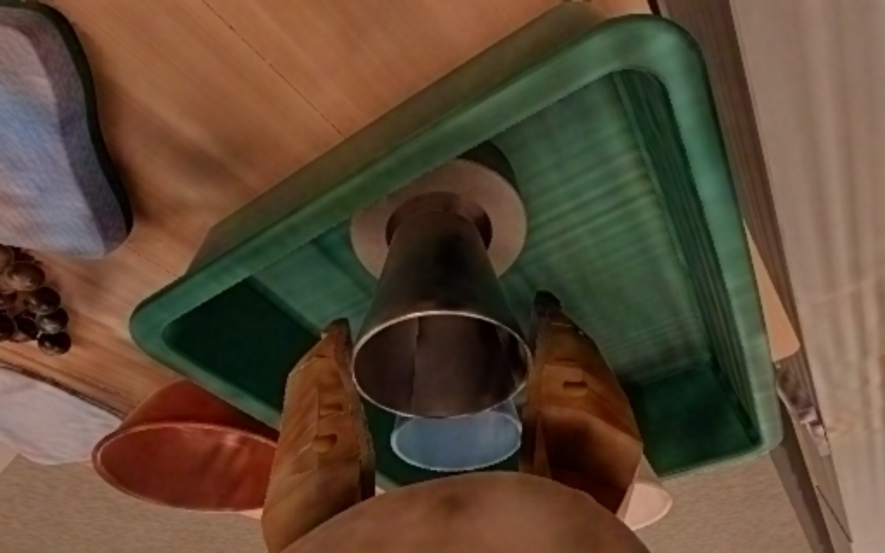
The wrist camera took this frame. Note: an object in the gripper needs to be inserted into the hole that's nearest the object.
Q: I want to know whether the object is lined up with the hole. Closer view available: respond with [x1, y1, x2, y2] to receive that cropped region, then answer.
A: [290, 110, 600, 420]
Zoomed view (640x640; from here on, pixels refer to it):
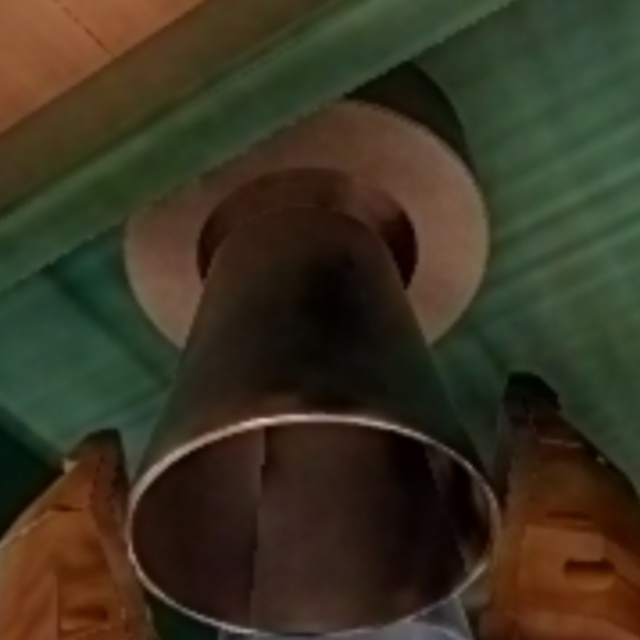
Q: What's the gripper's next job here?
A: It's lined up and straight, so push it straight in.
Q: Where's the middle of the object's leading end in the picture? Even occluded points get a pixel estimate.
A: [302, 275]
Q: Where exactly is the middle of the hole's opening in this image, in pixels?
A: [307, 260]
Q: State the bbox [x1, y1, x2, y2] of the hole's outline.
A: [196, 167, 417, 340]
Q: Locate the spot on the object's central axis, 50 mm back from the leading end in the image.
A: [308, 431]
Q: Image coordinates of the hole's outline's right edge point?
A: [417, 254]
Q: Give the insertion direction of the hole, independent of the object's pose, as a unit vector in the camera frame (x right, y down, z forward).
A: [-0.04, -0.69, 0.72]
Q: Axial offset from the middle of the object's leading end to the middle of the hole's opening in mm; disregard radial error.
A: 5.4 mm
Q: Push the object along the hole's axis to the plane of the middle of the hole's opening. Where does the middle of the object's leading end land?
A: [301, 261]
